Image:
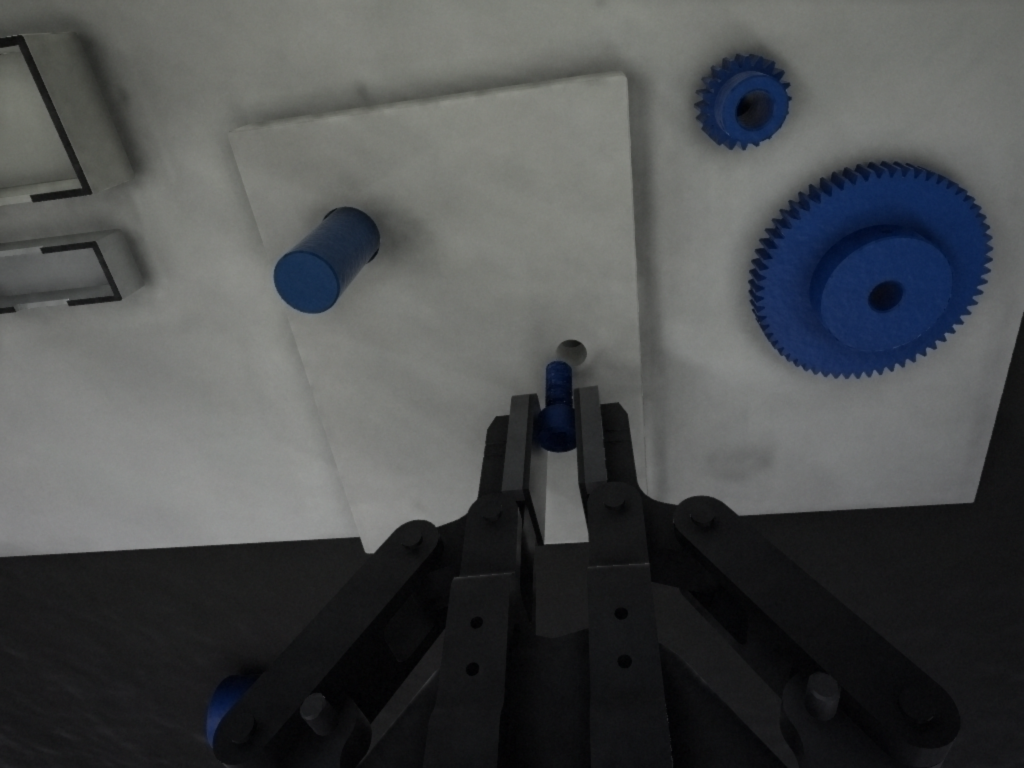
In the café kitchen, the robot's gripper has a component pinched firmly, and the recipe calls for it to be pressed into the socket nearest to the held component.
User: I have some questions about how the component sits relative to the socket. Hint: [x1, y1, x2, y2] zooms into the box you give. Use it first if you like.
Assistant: [510, 330, 670, 490]
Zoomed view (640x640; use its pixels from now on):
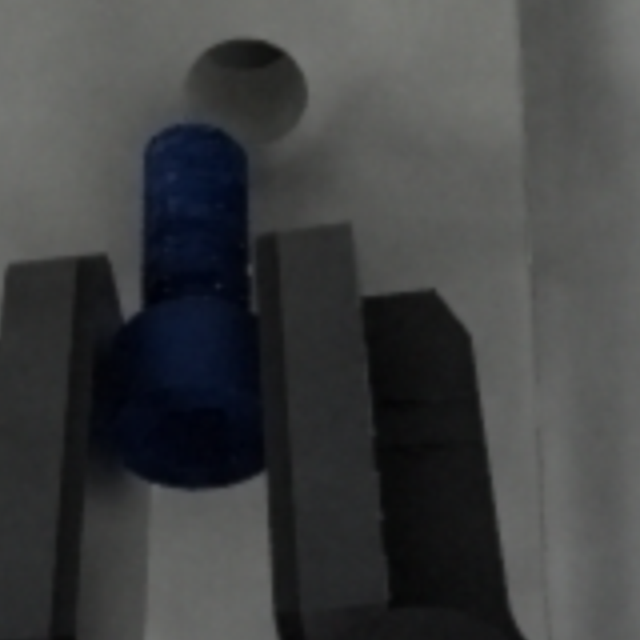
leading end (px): (195, 156)
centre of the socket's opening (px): (244, 95)
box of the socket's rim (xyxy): [184, 41, 305, 148]
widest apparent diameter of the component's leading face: 106 px
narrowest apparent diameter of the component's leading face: 72 px
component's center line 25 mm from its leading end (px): (196, 422)
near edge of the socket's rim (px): (245, 40)
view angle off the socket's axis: 27°
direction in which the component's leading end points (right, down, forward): [0.04, -0.74, 0.67]
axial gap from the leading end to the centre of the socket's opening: 2.3 mm
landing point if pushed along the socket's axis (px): (195, 141)

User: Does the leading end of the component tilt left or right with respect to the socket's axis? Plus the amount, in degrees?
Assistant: left, 1°

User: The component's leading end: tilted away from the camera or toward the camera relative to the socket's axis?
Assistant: toward

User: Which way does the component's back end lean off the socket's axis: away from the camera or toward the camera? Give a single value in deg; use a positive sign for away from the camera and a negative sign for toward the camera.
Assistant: 18

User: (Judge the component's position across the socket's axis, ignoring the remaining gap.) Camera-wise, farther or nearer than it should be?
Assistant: Farther

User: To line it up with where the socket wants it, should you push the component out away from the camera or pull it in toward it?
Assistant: Pull in

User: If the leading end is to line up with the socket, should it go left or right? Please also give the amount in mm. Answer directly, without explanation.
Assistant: right, 3.7 mm

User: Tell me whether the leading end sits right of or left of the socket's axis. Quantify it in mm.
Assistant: left, 3.7 mm
